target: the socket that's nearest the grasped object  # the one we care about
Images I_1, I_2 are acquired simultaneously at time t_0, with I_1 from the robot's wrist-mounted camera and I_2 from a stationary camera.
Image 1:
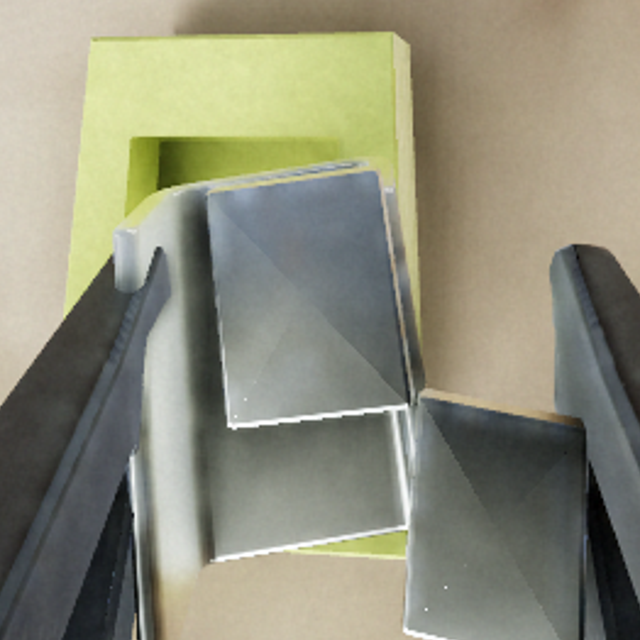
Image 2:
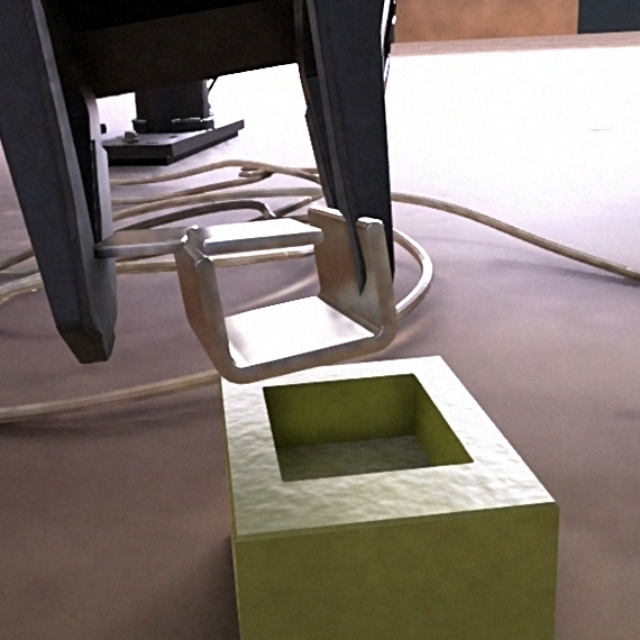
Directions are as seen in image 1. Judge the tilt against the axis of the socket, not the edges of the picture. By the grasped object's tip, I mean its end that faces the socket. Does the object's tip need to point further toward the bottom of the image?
Yes
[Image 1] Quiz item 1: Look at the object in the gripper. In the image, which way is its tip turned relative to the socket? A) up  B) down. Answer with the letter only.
A
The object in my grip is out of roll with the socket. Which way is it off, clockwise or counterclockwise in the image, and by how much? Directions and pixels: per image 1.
Counterclockwise, by 8°.
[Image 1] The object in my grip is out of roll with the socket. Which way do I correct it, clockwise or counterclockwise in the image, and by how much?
Clockwise, by 8°.
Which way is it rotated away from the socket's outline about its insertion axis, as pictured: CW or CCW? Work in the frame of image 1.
CCW
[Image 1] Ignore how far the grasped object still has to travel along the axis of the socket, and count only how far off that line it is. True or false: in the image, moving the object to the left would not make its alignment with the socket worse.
True
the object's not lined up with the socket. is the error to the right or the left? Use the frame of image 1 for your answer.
to the right
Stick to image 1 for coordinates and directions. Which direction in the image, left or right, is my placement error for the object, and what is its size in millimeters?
Right, 10.2 mm
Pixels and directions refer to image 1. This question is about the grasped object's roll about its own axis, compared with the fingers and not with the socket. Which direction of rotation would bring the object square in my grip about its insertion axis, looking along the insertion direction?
Clockwise
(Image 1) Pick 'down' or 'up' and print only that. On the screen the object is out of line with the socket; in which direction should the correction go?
up
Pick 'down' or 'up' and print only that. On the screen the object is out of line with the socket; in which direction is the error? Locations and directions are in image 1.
down
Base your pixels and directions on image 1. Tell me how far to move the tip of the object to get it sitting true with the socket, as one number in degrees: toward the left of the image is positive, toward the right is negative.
-7°
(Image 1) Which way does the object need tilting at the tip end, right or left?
Right
